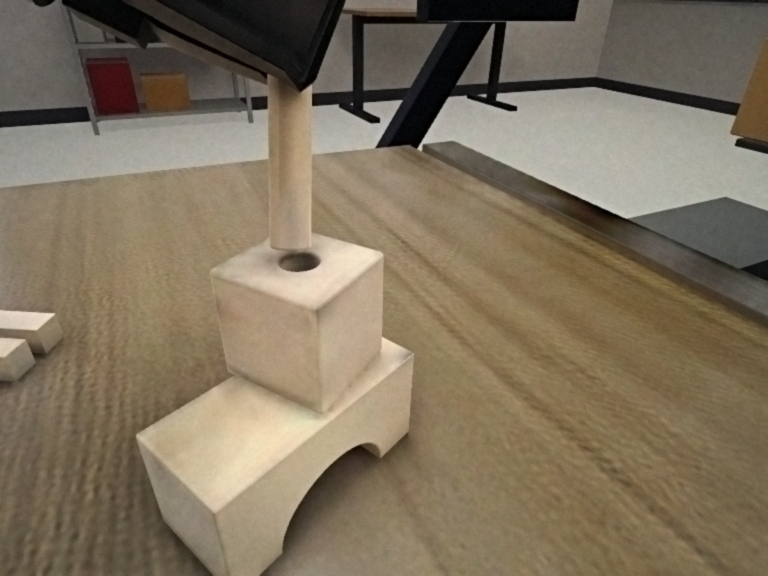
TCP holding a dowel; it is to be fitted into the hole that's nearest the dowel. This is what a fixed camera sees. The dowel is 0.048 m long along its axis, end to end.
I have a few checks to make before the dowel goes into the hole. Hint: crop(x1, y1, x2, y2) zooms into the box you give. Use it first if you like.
crop(210, 80, 430, 300)
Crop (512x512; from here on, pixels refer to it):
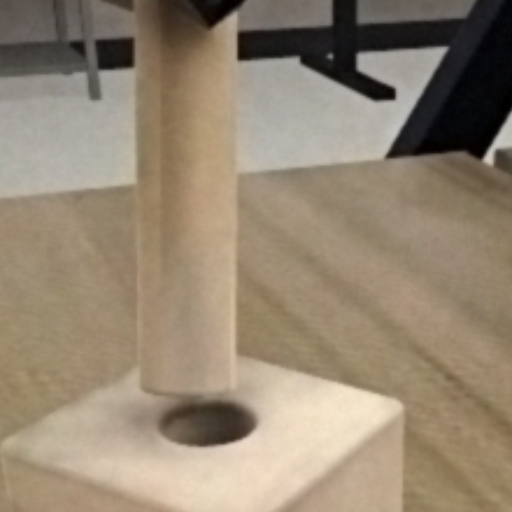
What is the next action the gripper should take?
Tilt the dowel's back end 4 deg to the left and 18 deg nearer to the camera, pivoting on its leading end. Shift the dowel 0.18 cm to the right. Then slide it straight in.
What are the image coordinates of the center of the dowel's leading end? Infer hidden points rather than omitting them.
(187, 391)
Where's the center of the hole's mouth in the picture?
(208, 421)
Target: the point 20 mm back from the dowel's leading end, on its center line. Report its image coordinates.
(186, 180)
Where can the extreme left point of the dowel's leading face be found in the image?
(138, 390)
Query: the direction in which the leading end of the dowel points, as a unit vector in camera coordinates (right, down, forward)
[-0.04, 0.98, 0.22]
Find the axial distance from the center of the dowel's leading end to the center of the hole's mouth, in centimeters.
0.32
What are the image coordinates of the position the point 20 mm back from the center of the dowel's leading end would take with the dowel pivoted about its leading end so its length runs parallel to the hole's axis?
(170, 189)
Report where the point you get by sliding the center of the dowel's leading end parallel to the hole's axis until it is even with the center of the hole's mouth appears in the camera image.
(189, 420)
